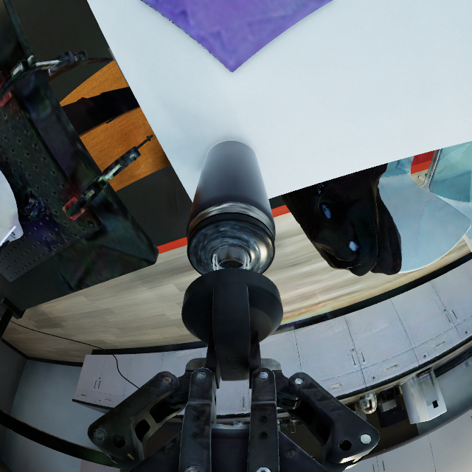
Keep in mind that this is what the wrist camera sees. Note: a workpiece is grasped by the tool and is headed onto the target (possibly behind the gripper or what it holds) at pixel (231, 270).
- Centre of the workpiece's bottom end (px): (232, 304)
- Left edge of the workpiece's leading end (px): (184, 304)
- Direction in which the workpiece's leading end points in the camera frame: [-0.03, -0.53, 0.85]
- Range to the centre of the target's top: 18.8 cm
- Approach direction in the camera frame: [-0.02, -0.63, 0.78]
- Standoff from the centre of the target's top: 24.0 mm
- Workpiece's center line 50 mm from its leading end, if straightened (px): (232, 365)
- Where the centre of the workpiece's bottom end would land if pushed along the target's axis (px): (232, 281)
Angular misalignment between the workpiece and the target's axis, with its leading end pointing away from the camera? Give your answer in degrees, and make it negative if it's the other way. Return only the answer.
7.1
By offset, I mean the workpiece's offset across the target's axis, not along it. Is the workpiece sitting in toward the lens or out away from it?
out
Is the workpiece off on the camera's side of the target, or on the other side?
the other side
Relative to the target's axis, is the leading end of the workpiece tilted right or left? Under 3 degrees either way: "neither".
neither
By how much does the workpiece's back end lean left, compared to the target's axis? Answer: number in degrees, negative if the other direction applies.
-0.9
